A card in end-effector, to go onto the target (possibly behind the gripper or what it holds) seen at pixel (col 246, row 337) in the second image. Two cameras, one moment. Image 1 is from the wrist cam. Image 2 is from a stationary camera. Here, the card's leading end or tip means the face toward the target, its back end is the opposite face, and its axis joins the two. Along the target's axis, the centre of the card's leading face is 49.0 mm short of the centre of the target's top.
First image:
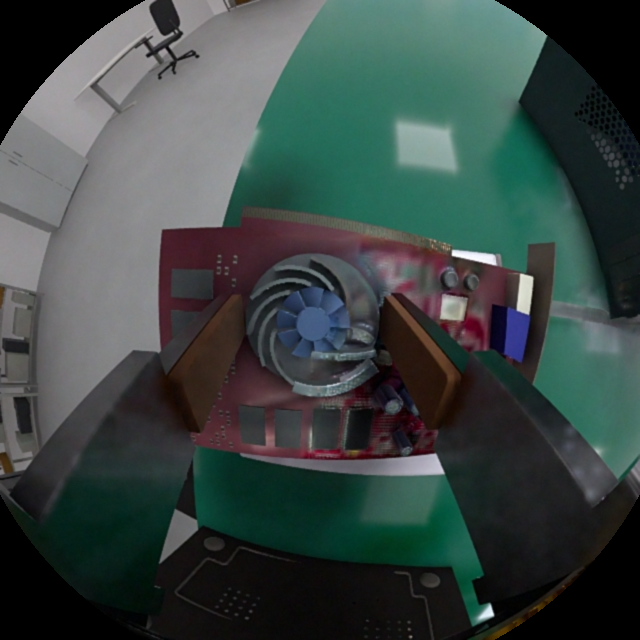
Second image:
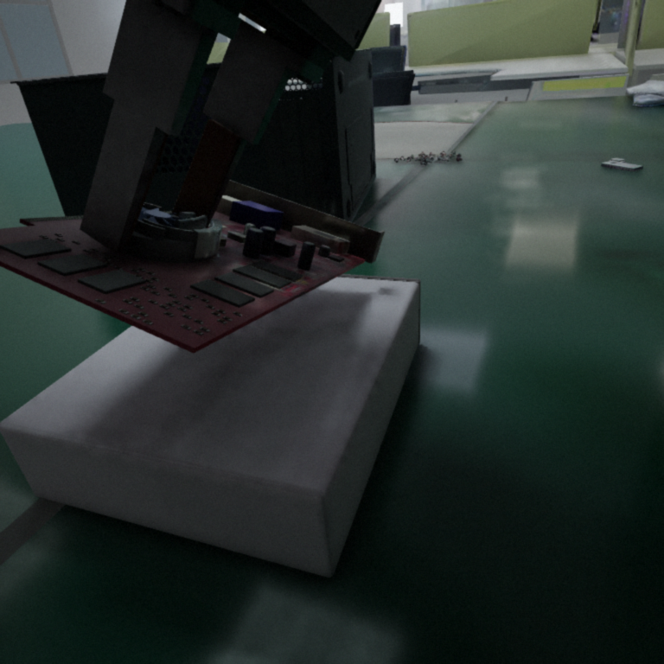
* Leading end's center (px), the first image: (368,356)
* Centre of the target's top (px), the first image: (378,362)
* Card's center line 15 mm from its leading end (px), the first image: (378,370)
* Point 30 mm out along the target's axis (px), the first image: (382,365)
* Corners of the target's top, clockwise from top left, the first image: (252,246), (501,254), (491,470), (239,457)
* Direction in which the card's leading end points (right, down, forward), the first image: [-0.04, -0.18, 0.98]
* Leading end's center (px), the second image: (212,250)
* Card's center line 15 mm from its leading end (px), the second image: (218,218)
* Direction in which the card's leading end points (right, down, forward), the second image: [-0.26, 0.89, 0.38]
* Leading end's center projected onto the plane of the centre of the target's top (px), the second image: (232,343)
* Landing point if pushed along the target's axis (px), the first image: (366,354)

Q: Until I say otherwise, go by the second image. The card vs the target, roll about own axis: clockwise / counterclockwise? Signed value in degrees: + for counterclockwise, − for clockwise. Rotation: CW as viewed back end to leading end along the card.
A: -1

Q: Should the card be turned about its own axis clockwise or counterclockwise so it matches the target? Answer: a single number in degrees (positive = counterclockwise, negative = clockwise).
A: 1

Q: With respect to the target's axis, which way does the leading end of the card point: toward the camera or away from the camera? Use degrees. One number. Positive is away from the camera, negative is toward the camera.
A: -1

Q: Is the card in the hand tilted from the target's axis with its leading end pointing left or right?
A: Left

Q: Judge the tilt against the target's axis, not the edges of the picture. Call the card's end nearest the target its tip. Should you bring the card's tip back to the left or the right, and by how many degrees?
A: The right, 21°

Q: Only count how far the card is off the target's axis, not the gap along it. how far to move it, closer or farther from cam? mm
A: farther, 3.4 mm

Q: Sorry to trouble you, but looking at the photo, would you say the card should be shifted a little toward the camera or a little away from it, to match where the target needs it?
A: away

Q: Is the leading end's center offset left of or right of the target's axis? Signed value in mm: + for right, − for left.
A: -7.7

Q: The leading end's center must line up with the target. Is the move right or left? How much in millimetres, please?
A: Right, 7.7 mm
